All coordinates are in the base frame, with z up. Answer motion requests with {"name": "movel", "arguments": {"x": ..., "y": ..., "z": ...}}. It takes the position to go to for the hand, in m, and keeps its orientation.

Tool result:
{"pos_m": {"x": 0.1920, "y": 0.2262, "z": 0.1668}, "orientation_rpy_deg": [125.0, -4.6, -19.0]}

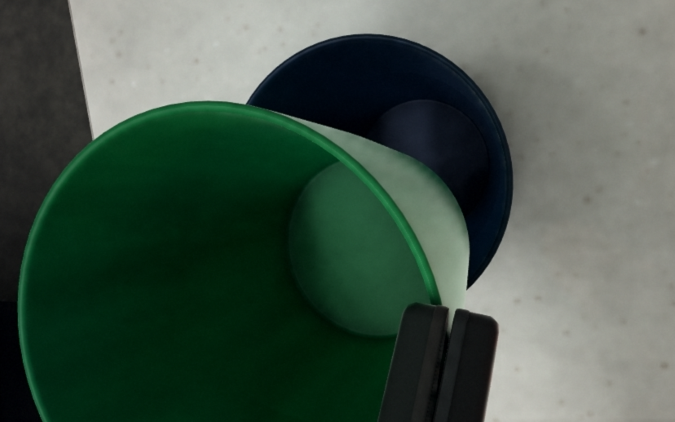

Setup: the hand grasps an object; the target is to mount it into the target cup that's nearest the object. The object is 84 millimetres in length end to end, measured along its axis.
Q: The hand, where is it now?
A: {"x": 0.1920, "y": 0.2262, "z": 0.1668}
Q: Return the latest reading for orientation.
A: [125.0, -4.6, -19.0]
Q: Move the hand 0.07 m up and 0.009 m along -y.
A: {"name": "movel", "arguments": {"x": 0.1920, "y": 0.2172, "z": 0.2368}}
